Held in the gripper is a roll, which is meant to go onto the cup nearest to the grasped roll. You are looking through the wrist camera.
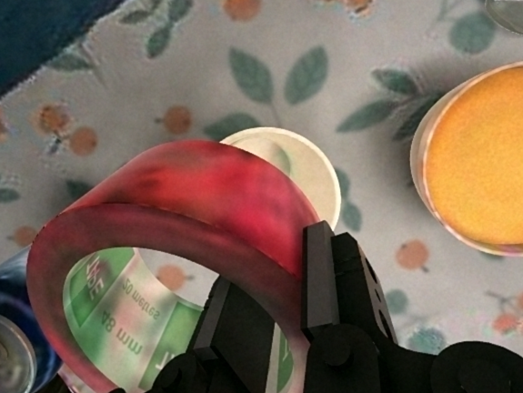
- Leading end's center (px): [209, 248]
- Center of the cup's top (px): [264, 203]
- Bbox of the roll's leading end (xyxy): [106, 140, 328, 331]
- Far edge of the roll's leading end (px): [215, 329]
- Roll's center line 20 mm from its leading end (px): [194, 281]
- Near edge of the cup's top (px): [267, 127]
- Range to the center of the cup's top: 15.4 cm
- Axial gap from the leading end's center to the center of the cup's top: 20 mm
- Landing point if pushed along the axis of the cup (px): [213, 230]
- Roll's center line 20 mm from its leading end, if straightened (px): [203, 272]
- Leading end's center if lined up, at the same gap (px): [268, 217]
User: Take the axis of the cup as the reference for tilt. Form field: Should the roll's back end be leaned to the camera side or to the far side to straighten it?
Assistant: The back end should be leaned 14° to the camera side.
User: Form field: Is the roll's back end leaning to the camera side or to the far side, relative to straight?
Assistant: The back end leans 14° to the far side.
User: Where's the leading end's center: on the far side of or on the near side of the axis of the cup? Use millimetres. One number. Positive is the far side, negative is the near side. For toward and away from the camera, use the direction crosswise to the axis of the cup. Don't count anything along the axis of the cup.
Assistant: 16
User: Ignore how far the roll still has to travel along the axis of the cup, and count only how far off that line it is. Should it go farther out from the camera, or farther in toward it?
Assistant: Farther in toward the camera, 16 mm.
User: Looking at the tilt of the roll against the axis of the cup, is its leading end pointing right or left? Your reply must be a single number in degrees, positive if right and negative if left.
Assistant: 11
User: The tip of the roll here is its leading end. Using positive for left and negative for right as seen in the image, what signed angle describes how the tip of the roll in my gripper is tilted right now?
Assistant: -11°
